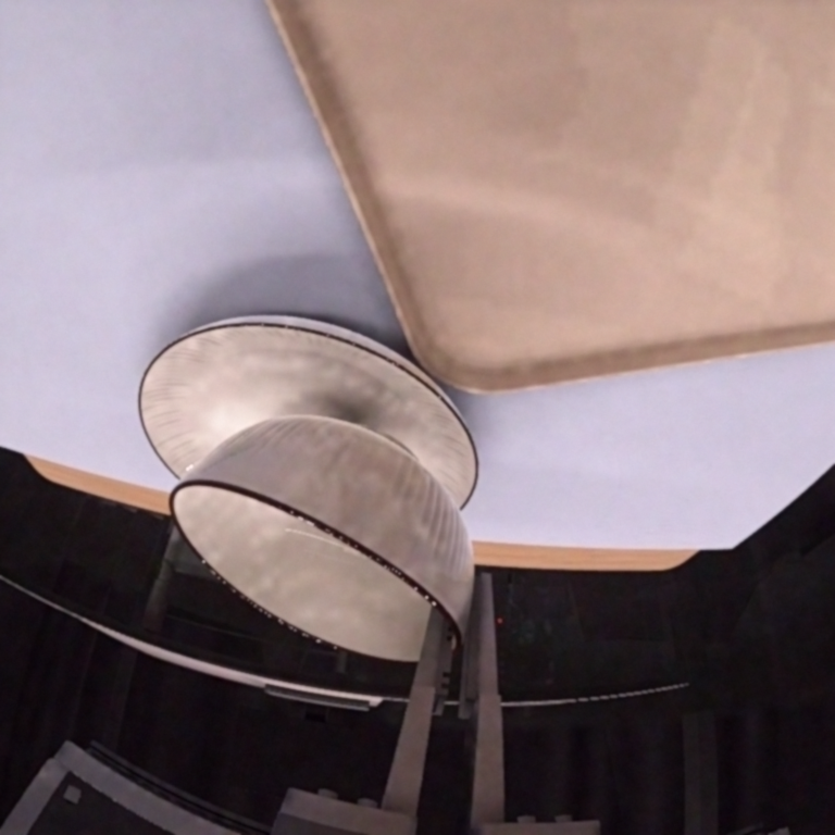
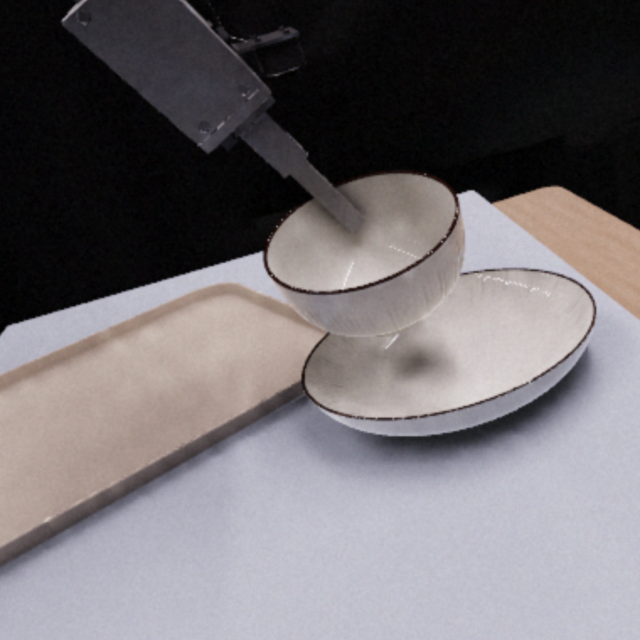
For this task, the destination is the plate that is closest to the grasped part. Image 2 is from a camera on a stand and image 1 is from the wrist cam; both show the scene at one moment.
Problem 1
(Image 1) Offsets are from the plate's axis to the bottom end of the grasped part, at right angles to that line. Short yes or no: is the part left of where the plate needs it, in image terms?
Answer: No

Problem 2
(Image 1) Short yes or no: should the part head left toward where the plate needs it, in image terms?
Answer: Yes

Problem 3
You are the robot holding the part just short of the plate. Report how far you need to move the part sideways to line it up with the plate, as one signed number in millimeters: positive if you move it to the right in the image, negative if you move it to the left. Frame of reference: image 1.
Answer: -33.4 mm

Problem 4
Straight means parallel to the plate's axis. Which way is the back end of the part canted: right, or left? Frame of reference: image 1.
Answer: It's canted left.

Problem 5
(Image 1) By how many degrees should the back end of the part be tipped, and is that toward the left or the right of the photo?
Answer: 16°, toward the right.

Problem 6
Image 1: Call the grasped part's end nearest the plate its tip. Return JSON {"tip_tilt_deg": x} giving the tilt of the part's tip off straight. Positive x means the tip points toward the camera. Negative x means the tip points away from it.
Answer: {"tip_tilt_deg": -2}

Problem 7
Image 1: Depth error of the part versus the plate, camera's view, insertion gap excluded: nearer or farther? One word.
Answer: nearer

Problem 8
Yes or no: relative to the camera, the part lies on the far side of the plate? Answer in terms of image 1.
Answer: No

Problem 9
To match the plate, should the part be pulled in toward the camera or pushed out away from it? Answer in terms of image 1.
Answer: Pushed out
